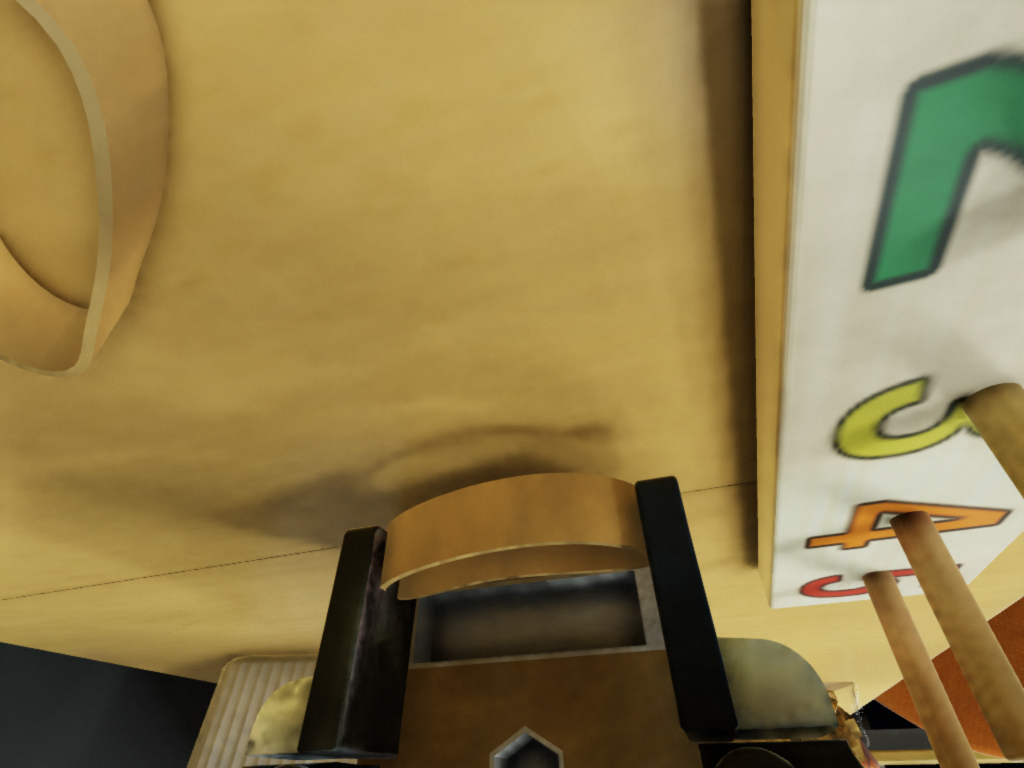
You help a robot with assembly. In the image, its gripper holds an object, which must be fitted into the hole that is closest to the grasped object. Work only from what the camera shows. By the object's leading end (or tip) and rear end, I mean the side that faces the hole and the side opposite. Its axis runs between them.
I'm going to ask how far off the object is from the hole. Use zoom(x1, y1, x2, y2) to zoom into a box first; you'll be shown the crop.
zoom(190, 138, 820, 768)
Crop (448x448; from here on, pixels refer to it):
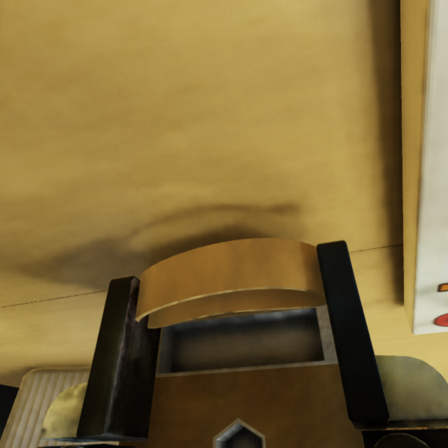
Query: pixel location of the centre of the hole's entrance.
(236, 341)
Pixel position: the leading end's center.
(233, 295)
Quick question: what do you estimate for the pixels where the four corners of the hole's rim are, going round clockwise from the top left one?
(163, 325), (315, 307), (324, 360), (158, 373)
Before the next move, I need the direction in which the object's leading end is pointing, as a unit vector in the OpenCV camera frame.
[0.30, 0.60, 0.74]
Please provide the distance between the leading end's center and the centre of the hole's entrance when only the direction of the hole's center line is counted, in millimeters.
33.2
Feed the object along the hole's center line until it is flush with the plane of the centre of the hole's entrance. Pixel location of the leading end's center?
(260, 327)
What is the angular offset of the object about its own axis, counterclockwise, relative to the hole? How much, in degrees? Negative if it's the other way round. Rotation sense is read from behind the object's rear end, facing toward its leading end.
1
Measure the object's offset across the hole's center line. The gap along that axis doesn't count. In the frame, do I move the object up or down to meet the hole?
down
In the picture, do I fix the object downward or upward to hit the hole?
Fix it downward in the picture.
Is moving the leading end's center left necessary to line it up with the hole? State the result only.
Yes
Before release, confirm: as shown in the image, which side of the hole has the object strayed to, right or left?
Right
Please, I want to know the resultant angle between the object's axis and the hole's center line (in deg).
0
